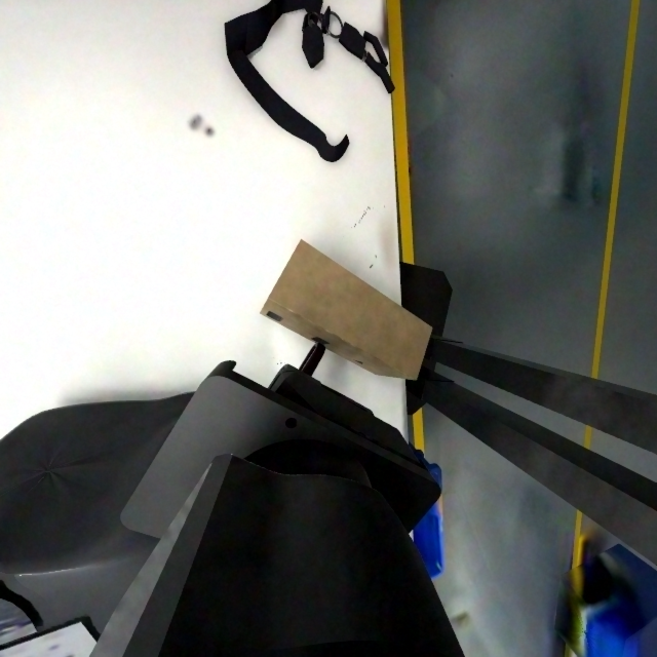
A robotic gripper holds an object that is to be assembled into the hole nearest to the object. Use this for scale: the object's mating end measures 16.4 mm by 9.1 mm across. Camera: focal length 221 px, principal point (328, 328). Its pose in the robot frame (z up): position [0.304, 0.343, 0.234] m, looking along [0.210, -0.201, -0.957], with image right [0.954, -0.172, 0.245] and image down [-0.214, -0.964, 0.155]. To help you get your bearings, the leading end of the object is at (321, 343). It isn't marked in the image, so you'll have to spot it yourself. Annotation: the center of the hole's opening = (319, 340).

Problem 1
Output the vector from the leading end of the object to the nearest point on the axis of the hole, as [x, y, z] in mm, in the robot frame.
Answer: [-1.8, 0.6, -2.2]

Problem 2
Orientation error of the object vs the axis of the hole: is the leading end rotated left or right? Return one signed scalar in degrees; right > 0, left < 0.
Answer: 6.2

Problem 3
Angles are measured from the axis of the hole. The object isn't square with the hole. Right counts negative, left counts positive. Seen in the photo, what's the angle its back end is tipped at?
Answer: 6.2°

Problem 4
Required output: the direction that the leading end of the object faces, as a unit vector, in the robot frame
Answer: [0.70, 0.70, -0.16]

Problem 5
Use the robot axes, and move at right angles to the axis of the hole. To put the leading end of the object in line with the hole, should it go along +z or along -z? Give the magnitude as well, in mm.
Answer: Can't tell exactly from this view: probably between 4.0 mm -z and 7.0 mm +z. I'd look again from closer, or from another side.

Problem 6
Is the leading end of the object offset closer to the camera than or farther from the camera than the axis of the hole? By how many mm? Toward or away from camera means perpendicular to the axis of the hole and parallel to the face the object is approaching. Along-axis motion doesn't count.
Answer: Can't tell exactly from this view: probably between 11.0 mm closer and 6.0 mm farther. A closer look or another angle would help.

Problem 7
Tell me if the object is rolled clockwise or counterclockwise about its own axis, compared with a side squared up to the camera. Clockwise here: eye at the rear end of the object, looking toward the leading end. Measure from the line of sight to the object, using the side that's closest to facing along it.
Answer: clockwise

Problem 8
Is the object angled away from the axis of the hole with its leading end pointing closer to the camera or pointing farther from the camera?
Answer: closer

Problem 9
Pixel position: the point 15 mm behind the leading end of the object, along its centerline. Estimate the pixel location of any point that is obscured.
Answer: (312, 359)

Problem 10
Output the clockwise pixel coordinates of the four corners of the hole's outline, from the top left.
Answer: (310, 338), (317, 336), (329, 343), (321, 344)

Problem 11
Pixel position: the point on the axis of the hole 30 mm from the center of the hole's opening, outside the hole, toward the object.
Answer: (304, 375)

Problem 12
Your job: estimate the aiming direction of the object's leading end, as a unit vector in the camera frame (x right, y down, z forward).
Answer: [0.50, -0.85, 0.16]

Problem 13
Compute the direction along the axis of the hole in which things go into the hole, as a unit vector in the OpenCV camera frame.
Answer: [0.40, -0.88, 0.27]

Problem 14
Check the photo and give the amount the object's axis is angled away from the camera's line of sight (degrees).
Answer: 85.1

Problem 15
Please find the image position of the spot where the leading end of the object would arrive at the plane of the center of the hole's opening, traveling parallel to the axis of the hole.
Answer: (322, 341)

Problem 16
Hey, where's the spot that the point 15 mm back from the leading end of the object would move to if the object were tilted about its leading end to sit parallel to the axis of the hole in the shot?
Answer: (314, 360)

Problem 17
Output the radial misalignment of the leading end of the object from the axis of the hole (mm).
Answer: 2.9
